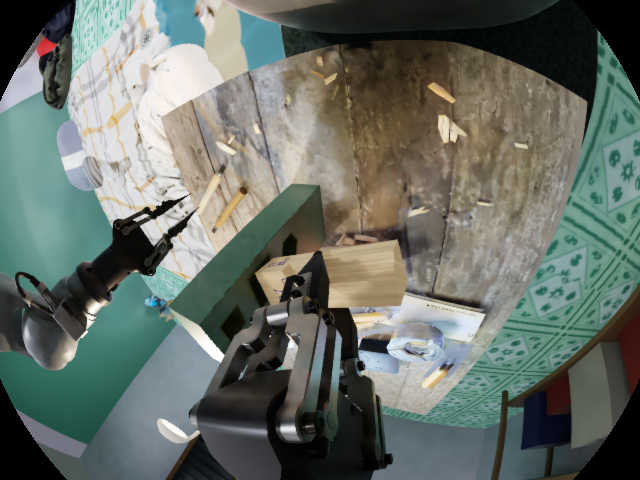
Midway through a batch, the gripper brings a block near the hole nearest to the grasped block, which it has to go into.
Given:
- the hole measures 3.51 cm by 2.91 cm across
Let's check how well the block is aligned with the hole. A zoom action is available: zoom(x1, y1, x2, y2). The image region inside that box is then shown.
zoom(220, 200, 420, 400)
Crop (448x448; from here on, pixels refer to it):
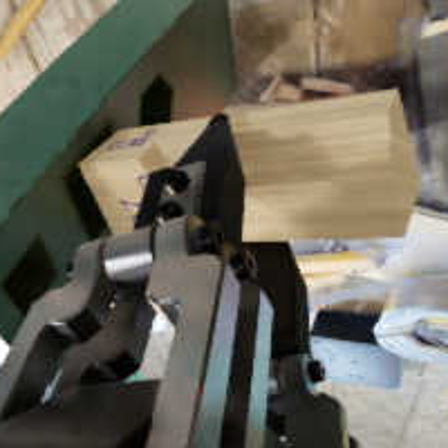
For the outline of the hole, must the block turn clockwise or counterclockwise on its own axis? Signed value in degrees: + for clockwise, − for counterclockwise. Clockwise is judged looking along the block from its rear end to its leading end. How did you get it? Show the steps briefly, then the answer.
Across its leading end, its midline runs from (99, 146) to (134, 217)
Matched to the hole, that would run from (94, 151) to (138, 212)
So it's rolled about 12° clockwise
Answer: -12
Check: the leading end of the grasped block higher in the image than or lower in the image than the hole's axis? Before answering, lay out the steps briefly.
Leading end at (117, 183), hole at (100, 185)
Gap along the axis ≈ 7.3 mm
Pushed straight in, it lands at (100, 178)
Its miss has a component of 6.4 px up in the image
Scale that way ≈ 2.77 px/mm
Offset = 6.4 / 2.77 = 2.3 mm
Answer: Higher
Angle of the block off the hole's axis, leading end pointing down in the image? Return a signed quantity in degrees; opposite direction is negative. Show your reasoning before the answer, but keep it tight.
Leading end at (117, 183)
50 mm back along its center line: (236, 176)
If it were straight, that would be at (250, 217)
The difference has a component of 35.7 px up in the image
At about 3.25 px/mm, that's 35.7 / 3.25 = 11.0 mm
Its rear end leans asin(11.0 / 50) = 13° that way, so its leading end points down in the image
Answer: 13
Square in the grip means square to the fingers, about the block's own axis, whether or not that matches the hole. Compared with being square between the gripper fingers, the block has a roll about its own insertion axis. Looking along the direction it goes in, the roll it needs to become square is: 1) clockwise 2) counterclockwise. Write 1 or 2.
2
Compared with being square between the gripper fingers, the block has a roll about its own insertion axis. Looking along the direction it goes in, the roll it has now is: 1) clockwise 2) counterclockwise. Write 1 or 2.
1
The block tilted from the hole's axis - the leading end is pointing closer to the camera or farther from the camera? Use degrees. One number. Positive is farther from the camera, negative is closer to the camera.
17
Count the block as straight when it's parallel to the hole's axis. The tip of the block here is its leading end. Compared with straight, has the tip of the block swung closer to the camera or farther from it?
farther
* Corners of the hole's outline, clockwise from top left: (109, 122), (130, 189), (93, 244), (63, 179)
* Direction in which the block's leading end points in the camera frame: [-0.83, 0.15, 0.54]
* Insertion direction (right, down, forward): [-0.92, -0.15, 0.37]
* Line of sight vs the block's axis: 45°
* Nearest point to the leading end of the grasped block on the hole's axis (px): (117, 189)
